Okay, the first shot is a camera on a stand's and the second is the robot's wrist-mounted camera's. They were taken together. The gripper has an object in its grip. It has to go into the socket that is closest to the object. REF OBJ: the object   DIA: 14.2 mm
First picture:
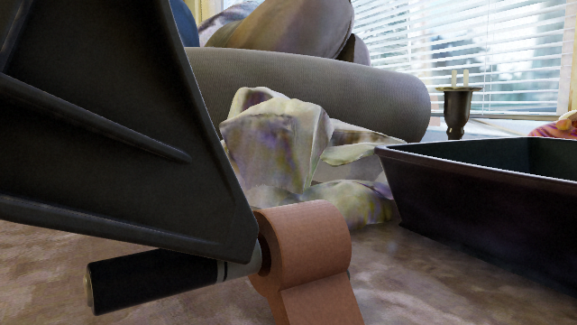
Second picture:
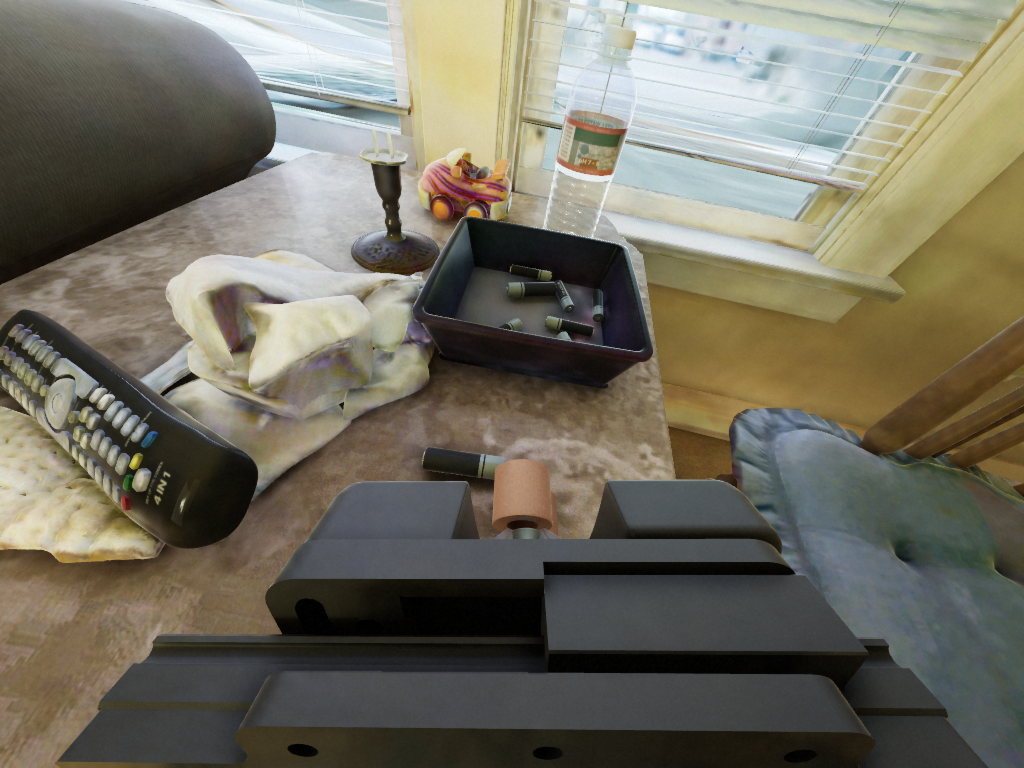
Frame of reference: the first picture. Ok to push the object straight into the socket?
No. Move the object 1 mm down in the image and 2 mm away from the camera. Then guide it straight in.
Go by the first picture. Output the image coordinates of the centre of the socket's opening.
[259, 254]
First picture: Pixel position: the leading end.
[255, 250]
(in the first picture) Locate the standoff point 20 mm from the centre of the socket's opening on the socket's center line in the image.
[203, 267]
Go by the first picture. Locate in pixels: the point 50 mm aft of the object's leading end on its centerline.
[88, 290]
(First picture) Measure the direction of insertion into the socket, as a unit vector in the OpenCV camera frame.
[0.84, -0.08, 0.54]
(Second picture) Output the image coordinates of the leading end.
[526, 529]
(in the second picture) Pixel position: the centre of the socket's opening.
[522, 525]
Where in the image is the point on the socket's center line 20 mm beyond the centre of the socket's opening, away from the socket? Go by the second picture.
[522, 571]
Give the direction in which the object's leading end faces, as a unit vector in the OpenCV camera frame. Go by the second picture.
[0.02, -0.76, 0.65]
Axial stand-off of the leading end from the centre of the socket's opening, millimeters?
2 mm
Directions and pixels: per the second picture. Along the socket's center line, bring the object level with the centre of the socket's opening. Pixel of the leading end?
[526, 524]
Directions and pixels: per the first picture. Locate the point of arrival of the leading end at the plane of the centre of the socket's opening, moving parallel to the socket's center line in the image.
[261, 249]
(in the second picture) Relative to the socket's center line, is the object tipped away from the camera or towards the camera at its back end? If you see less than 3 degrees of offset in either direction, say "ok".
ok
